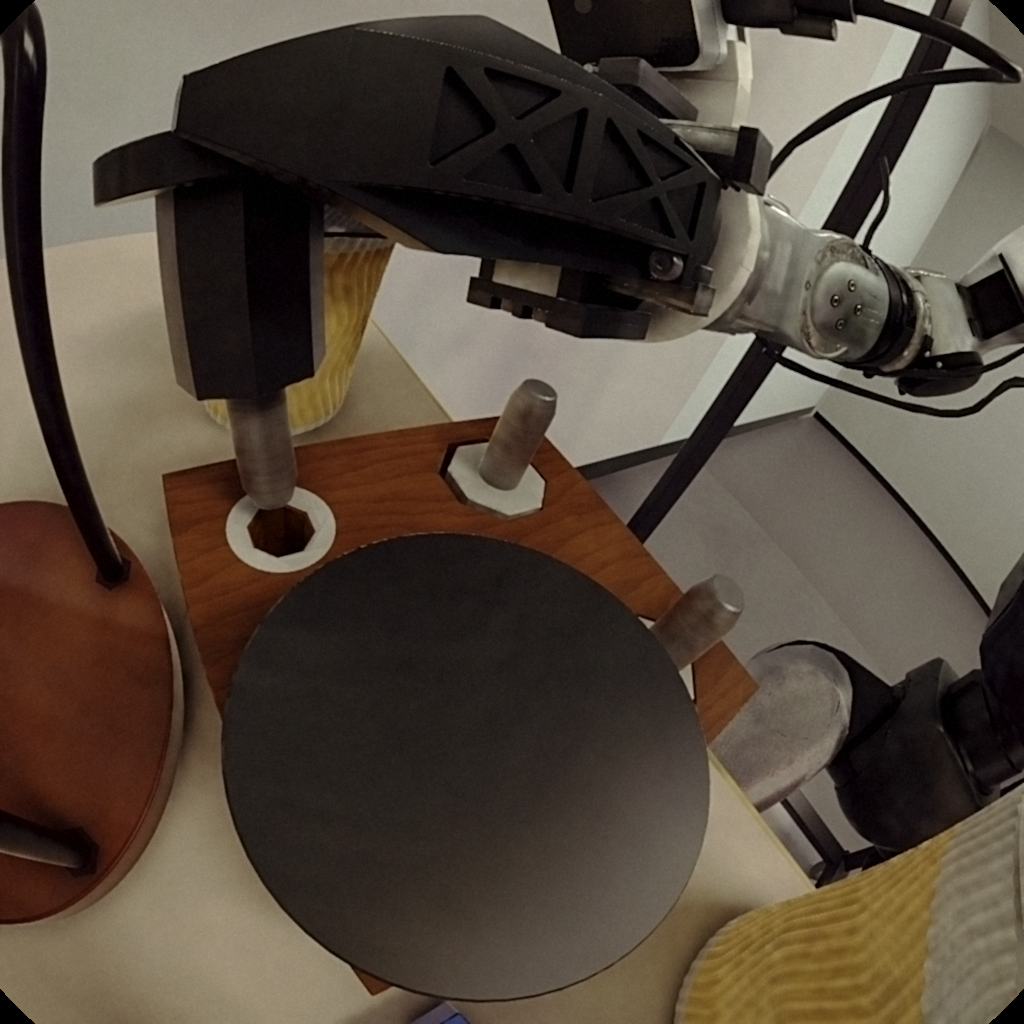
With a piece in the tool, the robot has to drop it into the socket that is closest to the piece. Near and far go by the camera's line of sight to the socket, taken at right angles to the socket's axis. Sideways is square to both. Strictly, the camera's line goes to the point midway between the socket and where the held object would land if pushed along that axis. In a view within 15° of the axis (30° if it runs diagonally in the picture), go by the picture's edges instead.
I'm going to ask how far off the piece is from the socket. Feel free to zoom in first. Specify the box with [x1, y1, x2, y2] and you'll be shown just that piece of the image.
[120, 270, 450, 600]
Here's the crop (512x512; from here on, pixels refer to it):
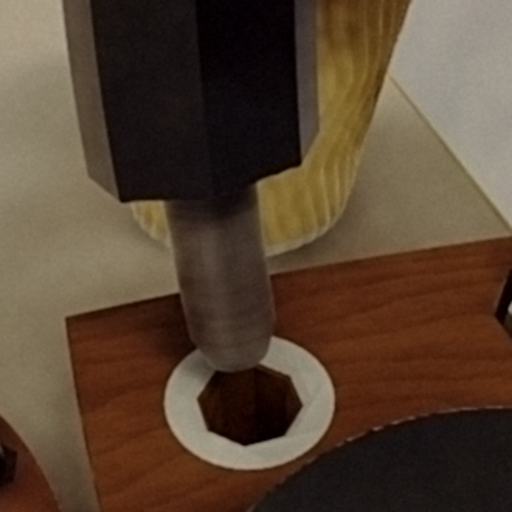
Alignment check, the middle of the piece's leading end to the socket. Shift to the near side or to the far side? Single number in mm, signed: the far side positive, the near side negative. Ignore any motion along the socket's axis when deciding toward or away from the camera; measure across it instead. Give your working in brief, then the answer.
Bottom at (238, 353), socket at (249, 396)
Gap along the axis ≈ 3.9 mm
Pushed straight in, it lands at (239, 376)
Its miss has a component of 20.2 px to the far side
Scale that way ≈ 6.55 px/mm
Offset = 20.2 / 6.55 = 3.1 mm
Answer: -3.1
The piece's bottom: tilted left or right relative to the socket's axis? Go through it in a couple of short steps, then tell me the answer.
Bottom at (238, 353)
30 mm back along its center line: (197, 95)
If it were straight, that would be at (244, 117)
The difference has a component of 51.2 px left
At about 10.59 px/mm, that's 51.2 / 10.59 = 4.8 mm
Its tail end leans asin(4.8 / 30) = 9° that way, so its bottom points right
Answer: right
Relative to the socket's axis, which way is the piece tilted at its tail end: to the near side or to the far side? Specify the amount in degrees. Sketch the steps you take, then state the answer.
If it were straight, the piece would be seen about 44° from end-on
It's seen about 55° from end-on
Its tail end leans 55 - 44 = 11° to the far side, so its bottom points to the near side
Answer: far side, 11 degrees
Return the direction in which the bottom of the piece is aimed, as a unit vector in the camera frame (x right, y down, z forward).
[-0.12, 0.79, 0.61]
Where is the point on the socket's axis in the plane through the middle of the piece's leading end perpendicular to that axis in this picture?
(249, 373)
